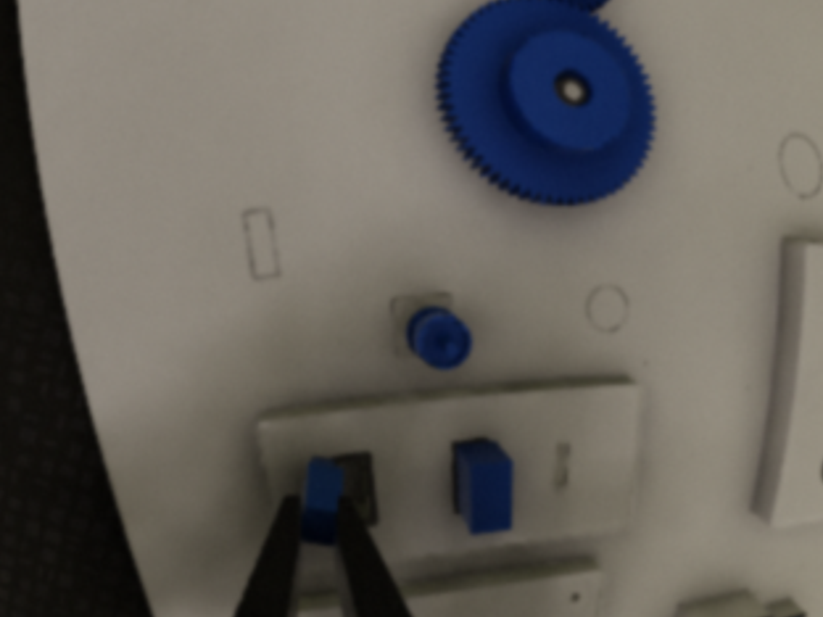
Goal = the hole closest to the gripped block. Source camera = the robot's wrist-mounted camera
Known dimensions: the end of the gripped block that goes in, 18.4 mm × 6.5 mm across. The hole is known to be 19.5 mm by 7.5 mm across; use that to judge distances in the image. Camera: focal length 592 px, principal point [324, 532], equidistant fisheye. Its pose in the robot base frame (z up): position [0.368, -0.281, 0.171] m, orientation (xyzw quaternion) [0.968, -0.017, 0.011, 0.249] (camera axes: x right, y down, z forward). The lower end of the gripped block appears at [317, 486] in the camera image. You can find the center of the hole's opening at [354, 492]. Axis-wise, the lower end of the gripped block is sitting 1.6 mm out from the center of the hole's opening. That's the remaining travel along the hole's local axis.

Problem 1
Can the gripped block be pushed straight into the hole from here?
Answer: Not yet. Roll the gripped block 19° anticlockwise, as seen from its back end. Move the gripped block 10.7 mm to the right and 3.8 mm further from the camera. Then push it straight in.
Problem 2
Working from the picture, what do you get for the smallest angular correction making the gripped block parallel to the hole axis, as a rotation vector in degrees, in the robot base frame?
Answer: [2, 0, 0]
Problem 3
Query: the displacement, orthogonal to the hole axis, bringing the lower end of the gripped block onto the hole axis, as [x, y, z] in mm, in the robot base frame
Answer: [11.0, -2.9, 0.0]
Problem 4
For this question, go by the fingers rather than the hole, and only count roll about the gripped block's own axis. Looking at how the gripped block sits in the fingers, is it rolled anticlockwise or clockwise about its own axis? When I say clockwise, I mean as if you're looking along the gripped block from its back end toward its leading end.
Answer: clockwise
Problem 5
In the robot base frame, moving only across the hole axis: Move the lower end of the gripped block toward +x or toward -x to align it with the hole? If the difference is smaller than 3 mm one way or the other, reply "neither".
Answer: +x
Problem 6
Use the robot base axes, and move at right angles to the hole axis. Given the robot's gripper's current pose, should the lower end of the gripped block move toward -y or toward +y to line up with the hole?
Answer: -y
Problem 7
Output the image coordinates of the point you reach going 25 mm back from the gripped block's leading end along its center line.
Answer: [319, 525]
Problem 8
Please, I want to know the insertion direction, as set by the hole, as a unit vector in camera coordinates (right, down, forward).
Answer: [-0.03, -0.48, 0.88]
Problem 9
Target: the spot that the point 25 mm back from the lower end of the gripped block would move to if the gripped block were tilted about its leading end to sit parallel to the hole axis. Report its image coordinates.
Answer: [318, 527]
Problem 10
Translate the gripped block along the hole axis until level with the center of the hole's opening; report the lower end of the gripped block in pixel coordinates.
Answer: [316, 484]
